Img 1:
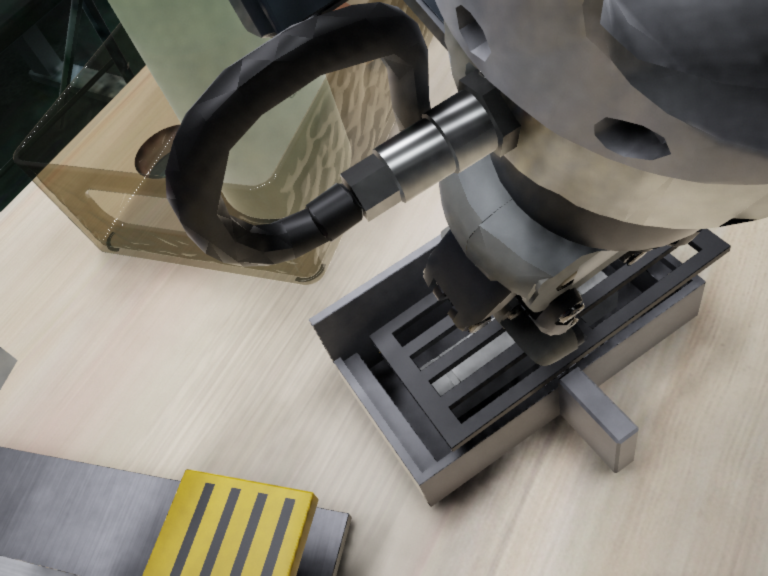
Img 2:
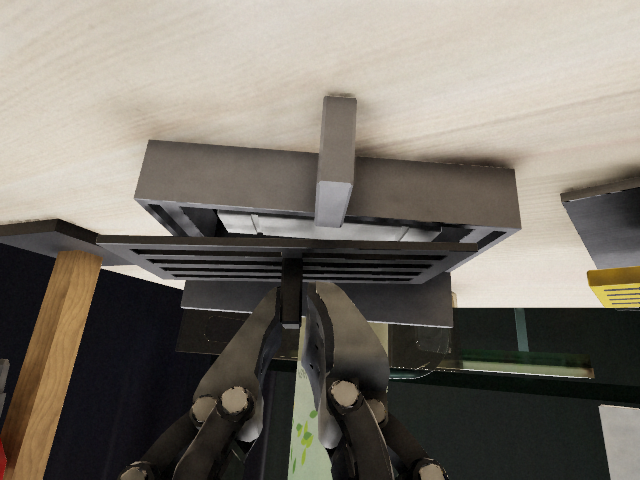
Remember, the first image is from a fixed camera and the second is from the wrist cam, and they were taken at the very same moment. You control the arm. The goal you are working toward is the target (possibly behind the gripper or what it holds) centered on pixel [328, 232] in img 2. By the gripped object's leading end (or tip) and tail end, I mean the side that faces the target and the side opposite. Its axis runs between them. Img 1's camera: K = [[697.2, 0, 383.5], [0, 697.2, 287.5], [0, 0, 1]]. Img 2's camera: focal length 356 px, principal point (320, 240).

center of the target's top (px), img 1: (512, 331)
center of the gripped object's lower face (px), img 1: (542, 297)
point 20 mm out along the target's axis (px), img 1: (508, 305)
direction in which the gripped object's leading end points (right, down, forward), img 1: [0.28, 0.55, 0.79]
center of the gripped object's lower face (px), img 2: (293, 260)
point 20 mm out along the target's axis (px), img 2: (325, 276)
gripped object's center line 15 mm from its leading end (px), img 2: (292, 295)
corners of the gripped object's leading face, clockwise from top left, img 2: (97, 234), (477, 242), (421, 277), (164, 273)
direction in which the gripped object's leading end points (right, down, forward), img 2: [0.01, -0.95, 0.30]
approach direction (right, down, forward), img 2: [0.07, -0.94, 0.32]
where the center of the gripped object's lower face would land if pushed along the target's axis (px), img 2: (296, 228)
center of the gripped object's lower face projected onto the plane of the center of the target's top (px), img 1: (544, 317)
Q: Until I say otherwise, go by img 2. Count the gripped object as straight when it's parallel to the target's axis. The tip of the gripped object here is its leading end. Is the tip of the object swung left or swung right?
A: It's swung left.
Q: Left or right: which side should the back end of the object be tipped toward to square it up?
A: Left
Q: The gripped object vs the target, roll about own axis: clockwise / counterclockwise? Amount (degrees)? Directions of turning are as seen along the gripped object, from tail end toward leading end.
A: clockwise, 1 deg
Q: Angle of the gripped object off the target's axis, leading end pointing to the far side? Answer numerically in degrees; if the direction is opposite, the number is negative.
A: -1
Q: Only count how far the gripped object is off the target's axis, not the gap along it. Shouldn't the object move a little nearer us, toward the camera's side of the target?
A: No
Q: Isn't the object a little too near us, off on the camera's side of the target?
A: Yes
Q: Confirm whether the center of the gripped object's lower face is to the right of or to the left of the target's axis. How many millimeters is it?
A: left, 14.3 mm
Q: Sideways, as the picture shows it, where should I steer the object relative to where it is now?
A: Further right
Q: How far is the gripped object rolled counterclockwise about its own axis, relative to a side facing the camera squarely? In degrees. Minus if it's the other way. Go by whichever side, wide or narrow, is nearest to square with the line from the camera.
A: 2
